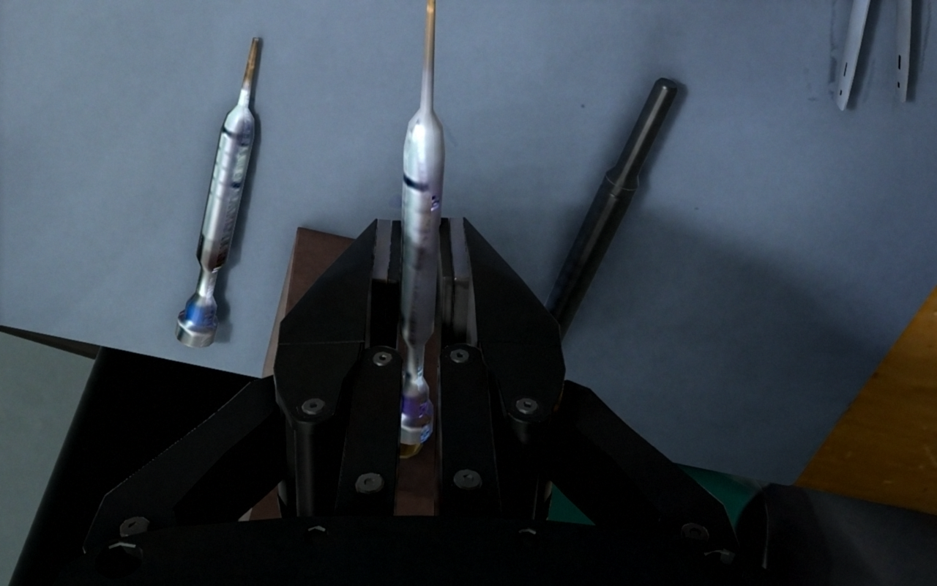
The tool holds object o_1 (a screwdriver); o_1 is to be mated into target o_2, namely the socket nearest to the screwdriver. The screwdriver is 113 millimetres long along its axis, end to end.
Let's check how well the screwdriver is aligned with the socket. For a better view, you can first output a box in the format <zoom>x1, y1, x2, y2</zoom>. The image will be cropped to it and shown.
<zoom>300, 300, 510, 510</zoom>
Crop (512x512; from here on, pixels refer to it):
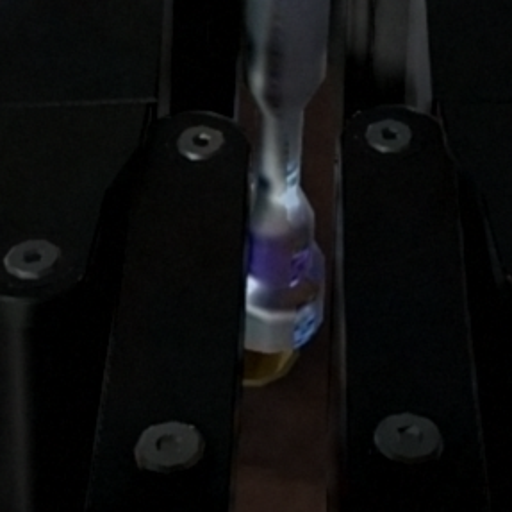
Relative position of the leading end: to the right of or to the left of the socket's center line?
Right
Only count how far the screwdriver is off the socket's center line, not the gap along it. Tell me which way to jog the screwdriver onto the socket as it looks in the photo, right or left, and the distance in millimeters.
Left, 3 millimeters
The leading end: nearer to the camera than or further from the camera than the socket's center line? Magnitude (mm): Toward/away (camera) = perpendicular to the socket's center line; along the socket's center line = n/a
Further, 1 mm
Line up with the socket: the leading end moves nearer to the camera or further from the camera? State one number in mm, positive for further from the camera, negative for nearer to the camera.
-1
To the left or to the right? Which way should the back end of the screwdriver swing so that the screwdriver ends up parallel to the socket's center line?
Right
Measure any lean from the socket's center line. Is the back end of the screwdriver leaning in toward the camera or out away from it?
toward
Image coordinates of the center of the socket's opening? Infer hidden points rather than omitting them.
(230, 330)
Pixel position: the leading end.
(269, 310)
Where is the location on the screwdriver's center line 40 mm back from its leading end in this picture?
(281, 21)
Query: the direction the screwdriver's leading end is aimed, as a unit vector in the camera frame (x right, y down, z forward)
[-0.07, 0.72, 0.69]
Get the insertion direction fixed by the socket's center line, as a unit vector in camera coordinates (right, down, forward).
[-0.30, 0.75, 0.59]
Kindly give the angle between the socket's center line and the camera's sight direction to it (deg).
45 degrees
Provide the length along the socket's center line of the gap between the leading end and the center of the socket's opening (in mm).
4 mm
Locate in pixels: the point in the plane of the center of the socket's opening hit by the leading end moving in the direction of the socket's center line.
(260, 335)
